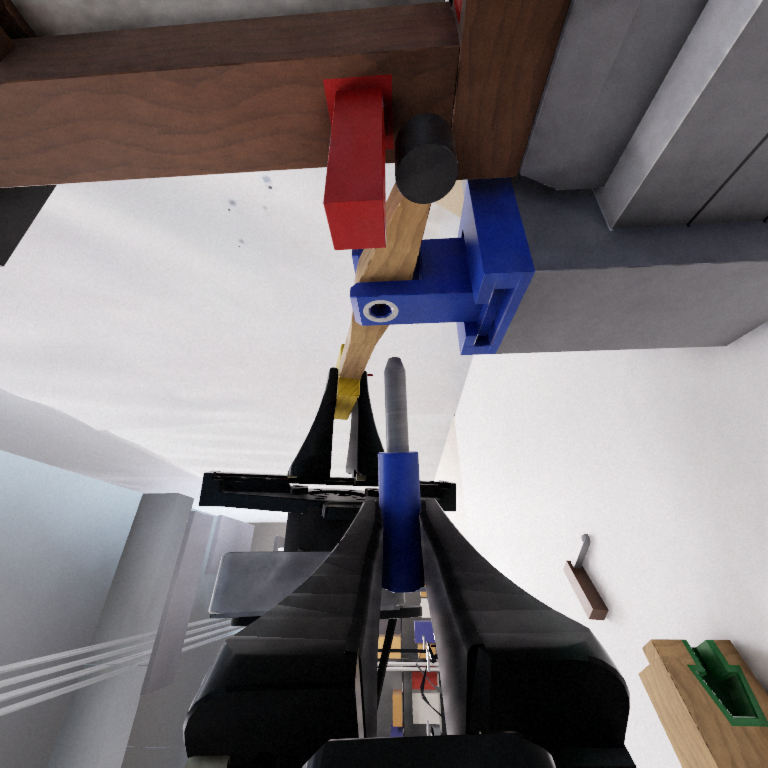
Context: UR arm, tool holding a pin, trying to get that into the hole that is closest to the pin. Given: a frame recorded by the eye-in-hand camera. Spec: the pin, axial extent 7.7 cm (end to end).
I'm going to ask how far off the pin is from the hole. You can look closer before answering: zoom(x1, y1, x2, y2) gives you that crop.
zoom(310, 270, 510, 470)
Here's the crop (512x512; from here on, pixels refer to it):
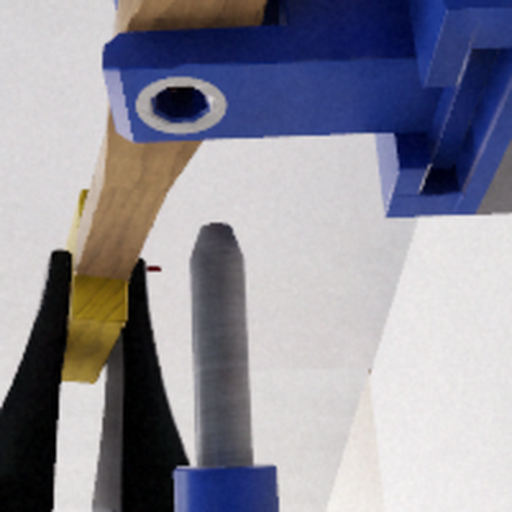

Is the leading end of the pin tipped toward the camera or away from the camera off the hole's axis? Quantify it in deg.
toward, 15 deg

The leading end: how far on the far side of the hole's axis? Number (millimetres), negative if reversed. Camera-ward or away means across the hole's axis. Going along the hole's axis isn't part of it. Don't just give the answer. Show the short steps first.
Leading end at (215, 225), hole at (180, 106)
Gap along the axis ≈ 26.5 mm
Pushed straight in, it lands at (210, 80)
Its miss has a component of 25.3 px toward the camera
Scale that way ≈ 3.93 px/mm
Offset = 25.3 / 3.93 = 6.4 mm
Answer: -6.4

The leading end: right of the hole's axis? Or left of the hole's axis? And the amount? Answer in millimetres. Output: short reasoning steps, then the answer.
Leading end at (215, 225), hole at (180, 106)
Gap along the axis ≈ 26.5 mm
Pushed straight in, it lands at (210, 80)
Its miss has a component of 30.2 px right
Scale that way ≈ 6.18 px/mm
Offset = 30.2 / 6.18 = 4.9 mm
Answer: right, 4.9 mm
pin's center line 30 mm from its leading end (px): (223, 435)
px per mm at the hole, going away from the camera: 3.8
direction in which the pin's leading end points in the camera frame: [-0.03, -0.98, 0.17]
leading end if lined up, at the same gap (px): (183, 247)
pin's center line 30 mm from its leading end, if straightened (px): (223, 427)
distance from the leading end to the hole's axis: 8.1 mm
